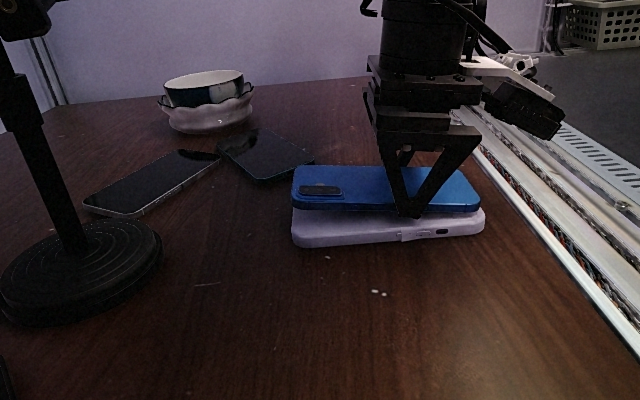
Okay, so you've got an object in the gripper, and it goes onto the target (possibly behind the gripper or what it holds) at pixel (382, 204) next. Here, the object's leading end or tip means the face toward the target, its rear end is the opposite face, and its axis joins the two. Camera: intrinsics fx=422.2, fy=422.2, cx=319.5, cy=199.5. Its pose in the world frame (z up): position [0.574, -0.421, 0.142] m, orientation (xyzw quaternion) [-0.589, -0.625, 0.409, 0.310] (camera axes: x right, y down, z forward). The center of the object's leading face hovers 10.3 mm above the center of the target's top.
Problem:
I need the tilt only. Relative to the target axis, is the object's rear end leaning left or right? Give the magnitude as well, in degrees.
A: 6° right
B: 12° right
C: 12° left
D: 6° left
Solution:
A
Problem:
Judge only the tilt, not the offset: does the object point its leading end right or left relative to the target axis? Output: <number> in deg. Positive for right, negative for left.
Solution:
-6
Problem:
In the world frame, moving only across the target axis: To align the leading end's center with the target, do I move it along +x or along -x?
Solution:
+x
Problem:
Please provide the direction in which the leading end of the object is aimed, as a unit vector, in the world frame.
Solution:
[0.03, -0.11, -0.99]
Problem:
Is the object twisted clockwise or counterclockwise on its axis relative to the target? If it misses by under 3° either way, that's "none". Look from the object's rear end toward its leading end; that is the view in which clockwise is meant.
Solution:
none
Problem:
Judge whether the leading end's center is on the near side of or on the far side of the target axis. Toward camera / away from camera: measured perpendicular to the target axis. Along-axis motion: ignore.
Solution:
far side
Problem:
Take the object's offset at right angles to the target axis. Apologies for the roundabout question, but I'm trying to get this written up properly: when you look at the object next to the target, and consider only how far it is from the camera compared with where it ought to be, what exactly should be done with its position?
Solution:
Move it closer to the camera
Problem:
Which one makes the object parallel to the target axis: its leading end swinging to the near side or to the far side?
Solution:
far side
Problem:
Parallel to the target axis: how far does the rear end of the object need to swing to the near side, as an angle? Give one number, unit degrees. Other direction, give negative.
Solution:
2
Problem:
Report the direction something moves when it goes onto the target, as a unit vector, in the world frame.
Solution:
[0.00, 0.00, -1.00]
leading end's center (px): (381, 191)
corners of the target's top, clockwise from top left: (294, 192), (460, 177), (491, 220), (290, 237)
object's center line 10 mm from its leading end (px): (382, 180)
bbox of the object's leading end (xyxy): [289, 172, 483, 213]
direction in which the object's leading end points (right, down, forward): [-0.01, 0.89, 0.46]
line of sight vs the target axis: 60°
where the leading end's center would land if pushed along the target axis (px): (381, 202)
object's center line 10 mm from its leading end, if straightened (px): (380, 180)
